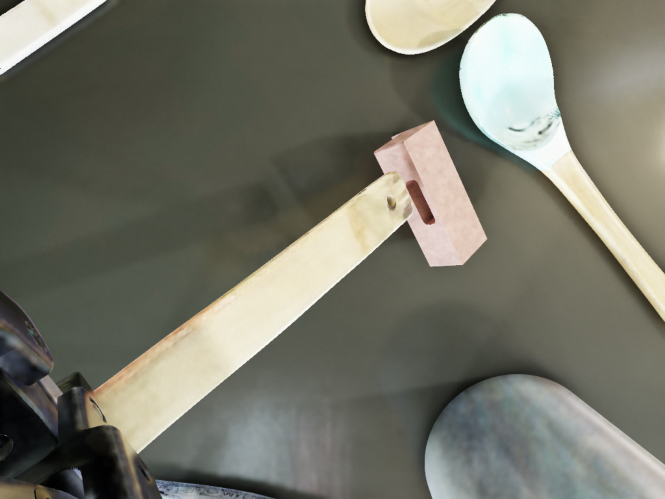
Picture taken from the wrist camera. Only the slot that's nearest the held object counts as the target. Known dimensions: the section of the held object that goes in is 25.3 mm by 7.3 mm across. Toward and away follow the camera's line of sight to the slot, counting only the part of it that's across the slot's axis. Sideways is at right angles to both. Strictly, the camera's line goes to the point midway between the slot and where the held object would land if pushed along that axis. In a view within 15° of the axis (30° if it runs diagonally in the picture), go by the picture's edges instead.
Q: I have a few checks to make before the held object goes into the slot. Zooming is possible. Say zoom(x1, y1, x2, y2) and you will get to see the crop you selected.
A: zoom(230, 100, 430, 300)
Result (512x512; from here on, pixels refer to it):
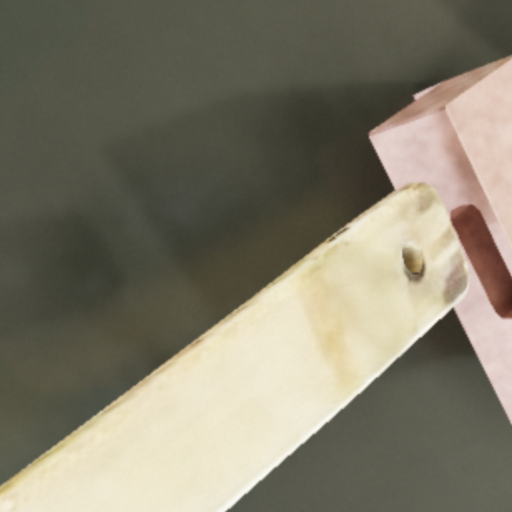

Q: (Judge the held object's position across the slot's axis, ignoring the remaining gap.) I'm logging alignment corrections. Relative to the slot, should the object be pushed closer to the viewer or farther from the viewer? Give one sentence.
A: It should be pushed farther from the viewer.

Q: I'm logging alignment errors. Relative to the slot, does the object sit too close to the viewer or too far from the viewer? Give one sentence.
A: It sits too close to the viewer.

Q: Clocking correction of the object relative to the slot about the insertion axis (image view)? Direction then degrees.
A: CCW 3 deg

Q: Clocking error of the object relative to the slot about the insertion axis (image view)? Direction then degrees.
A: CW 3 deg

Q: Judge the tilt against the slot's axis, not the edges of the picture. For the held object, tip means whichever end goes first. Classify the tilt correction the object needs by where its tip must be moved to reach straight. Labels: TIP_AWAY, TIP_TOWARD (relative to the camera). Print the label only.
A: TIP_TOWARD

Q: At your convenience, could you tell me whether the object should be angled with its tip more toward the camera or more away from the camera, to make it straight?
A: Toward

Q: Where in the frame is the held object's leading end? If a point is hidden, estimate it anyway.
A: (445, 232)

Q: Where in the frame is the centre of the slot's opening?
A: (487, 263)

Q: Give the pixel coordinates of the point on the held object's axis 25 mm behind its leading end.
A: (379, 285)

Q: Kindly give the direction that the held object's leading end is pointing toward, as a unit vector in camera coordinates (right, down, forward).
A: [0.58, -0.47, 0.67]

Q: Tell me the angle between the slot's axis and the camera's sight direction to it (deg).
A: 47

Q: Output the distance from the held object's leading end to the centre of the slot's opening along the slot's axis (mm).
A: 9.2

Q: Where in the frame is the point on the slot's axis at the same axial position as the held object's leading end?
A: (462, 284)

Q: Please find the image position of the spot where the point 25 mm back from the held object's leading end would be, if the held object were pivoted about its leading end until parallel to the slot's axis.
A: (366, 295)

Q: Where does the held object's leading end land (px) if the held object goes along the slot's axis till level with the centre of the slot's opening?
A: (471, 211)
